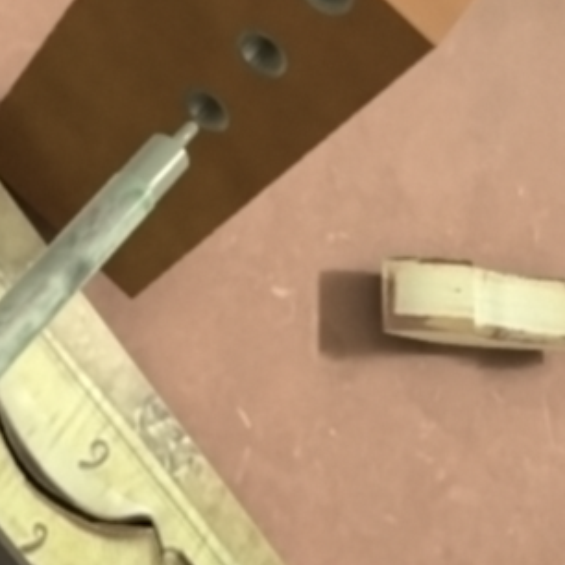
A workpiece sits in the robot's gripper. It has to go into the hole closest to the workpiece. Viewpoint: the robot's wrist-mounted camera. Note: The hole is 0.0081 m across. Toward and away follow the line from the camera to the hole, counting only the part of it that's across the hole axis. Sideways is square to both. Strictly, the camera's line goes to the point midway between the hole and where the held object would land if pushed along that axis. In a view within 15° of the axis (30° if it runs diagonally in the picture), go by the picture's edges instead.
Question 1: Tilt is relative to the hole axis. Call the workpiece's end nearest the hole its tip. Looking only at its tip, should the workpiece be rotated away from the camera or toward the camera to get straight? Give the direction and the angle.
Away from the camera, 2°
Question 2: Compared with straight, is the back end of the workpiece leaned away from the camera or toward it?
Away from the camera
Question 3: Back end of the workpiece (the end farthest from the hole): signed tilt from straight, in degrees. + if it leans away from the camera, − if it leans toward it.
2°
